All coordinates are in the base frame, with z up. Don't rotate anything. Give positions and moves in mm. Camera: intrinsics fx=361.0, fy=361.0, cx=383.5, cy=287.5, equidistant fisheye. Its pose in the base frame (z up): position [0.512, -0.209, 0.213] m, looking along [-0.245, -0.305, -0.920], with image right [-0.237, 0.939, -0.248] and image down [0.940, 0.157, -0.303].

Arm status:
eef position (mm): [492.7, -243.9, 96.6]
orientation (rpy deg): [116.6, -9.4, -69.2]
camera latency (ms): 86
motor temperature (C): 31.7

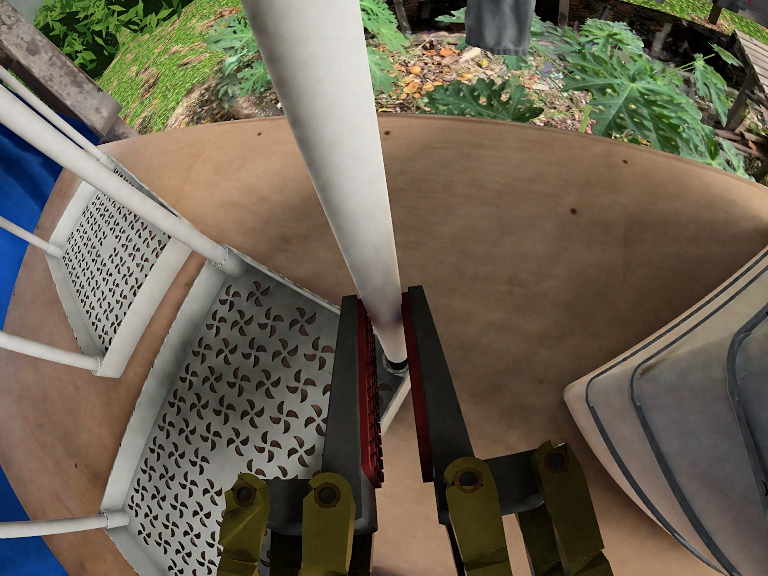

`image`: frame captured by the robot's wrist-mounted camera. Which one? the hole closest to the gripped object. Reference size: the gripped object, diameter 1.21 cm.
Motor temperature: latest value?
31.7 C
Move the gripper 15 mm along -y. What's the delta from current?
[0.0, -15.0, 0.0]
